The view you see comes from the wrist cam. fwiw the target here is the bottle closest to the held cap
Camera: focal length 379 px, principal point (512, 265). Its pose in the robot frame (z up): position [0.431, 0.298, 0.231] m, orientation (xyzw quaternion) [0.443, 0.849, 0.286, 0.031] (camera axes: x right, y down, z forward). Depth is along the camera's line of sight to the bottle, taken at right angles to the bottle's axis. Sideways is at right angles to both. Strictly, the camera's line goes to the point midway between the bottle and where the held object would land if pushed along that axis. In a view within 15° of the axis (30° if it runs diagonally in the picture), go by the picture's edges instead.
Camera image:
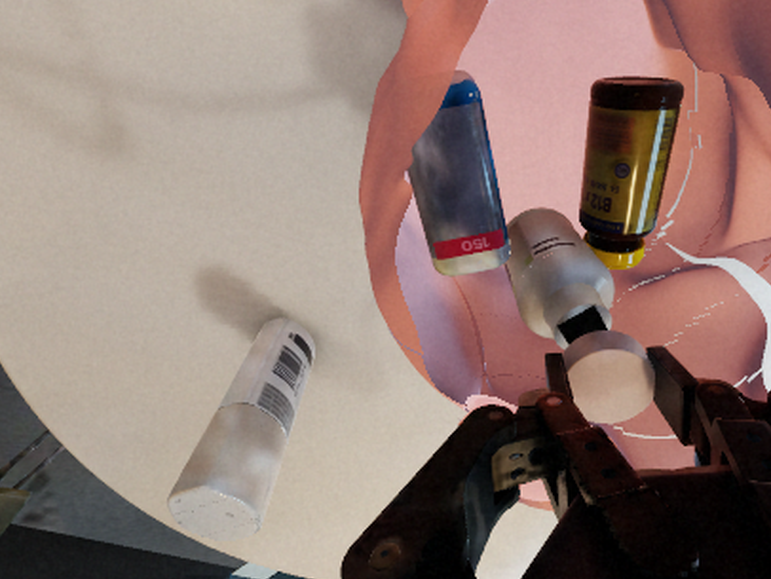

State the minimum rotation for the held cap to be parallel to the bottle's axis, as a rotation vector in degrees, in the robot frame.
[-16, -2, 0]

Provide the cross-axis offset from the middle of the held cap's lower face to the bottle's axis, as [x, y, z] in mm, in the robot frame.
[-0.4, 0.9, 0.0]

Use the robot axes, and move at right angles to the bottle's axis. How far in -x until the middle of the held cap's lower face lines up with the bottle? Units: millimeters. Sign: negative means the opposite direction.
0.4

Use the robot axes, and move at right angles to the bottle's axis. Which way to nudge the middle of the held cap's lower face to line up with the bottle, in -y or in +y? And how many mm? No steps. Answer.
+y, 0.9 mm

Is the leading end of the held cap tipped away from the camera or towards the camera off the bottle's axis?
Away

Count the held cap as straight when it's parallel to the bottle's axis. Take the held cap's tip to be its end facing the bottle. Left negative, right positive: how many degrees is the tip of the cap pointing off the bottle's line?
8°

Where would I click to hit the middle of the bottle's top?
(583, 328)

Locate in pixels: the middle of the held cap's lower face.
(602, 367)

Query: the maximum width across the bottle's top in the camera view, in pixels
61 px

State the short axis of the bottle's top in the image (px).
43 px

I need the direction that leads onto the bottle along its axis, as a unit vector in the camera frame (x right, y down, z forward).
[-0.20, -0.51, 0.83]

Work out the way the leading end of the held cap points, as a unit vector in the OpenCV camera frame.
[0.03, -0.39, 0.92]

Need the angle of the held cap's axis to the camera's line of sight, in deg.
40 degrees

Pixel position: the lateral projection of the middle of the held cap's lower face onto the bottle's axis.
(604, 367)

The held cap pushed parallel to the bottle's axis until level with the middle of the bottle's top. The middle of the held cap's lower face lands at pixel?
(581, 328)
